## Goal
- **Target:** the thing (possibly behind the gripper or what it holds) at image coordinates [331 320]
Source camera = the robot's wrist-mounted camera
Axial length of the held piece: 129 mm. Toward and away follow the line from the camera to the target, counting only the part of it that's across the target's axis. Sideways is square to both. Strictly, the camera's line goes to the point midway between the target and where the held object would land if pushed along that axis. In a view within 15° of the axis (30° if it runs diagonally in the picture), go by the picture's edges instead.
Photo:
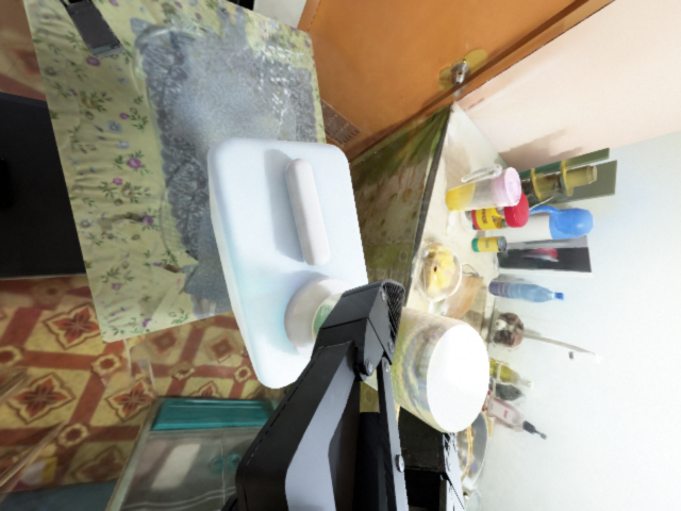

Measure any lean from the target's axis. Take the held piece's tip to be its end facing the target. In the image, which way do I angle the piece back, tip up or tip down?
Tip up
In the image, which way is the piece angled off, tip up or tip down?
Tip down
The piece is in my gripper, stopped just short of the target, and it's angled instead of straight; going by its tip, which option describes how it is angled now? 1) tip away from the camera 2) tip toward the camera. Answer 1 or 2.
1
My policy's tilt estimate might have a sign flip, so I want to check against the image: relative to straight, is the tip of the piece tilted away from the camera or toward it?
The tip is tilted away from the camera.
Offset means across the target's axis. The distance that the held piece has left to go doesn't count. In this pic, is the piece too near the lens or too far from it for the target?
Too near
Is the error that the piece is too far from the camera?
No
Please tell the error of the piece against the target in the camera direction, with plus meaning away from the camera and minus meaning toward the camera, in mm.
-2.3 mm
